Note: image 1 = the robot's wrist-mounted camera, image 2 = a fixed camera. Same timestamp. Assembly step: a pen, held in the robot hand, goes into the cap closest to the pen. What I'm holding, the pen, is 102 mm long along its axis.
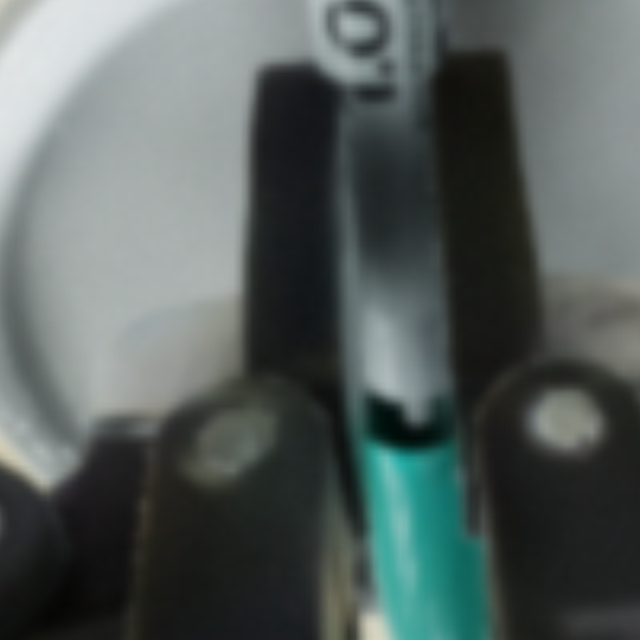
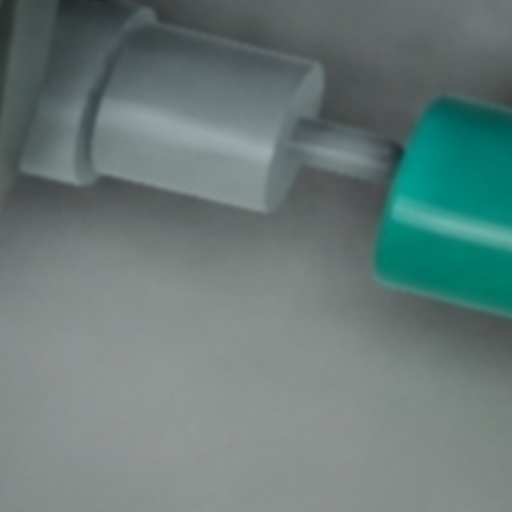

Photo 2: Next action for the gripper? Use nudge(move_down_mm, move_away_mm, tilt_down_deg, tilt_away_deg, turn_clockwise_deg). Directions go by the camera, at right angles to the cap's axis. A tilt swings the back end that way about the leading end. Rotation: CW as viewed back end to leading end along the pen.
nudge(1.2, 1.4, 0, 0, 0)
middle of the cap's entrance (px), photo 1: (415, 413)
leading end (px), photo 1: (419, 421)
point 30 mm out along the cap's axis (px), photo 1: (388, 159)
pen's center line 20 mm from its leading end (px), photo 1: (402, 257)
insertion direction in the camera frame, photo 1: [0.03, 0.81, 0.59]
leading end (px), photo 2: (405, 165)
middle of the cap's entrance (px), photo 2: (407, 186)
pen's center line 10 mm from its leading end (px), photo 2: (237, 123)
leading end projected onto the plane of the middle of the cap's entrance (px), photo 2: (410, 166)
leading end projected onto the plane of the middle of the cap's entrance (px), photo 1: (419, 424)
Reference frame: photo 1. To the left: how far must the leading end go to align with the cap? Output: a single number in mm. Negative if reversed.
0.3
